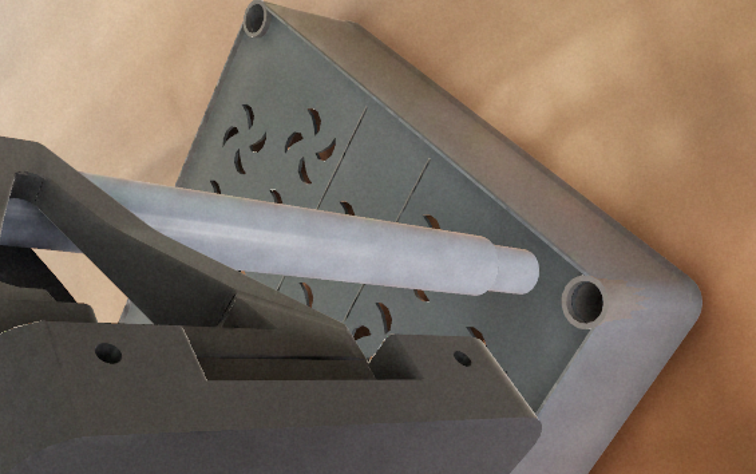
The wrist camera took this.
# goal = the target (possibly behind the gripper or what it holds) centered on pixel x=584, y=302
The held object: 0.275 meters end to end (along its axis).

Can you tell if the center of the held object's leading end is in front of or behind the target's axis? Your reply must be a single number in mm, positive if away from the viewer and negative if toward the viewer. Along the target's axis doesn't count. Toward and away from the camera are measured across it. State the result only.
-3.1
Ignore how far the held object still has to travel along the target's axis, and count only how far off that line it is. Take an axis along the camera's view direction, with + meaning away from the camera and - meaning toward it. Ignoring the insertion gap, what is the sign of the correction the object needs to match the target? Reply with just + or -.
+
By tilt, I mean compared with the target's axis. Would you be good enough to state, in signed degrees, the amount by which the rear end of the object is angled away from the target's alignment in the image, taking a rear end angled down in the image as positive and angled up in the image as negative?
-4°
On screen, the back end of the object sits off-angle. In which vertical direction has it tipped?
Up
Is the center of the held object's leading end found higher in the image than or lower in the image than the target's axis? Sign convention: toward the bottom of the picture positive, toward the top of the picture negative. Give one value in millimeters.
-8.7
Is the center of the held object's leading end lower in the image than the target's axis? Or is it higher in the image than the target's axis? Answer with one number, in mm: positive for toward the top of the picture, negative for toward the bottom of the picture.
+8.7
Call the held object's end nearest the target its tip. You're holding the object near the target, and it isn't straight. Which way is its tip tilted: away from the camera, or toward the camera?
toward
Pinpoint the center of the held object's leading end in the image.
(521, 271)
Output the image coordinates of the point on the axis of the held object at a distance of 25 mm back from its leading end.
(457, 263)
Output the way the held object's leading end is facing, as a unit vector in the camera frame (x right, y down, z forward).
[0.79, 0.11, 0.61]
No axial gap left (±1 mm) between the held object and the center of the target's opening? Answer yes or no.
no
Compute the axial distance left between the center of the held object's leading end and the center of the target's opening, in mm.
37.0
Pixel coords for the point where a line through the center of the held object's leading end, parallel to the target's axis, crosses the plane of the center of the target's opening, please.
(593, 273)
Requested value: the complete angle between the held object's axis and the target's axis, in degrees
7
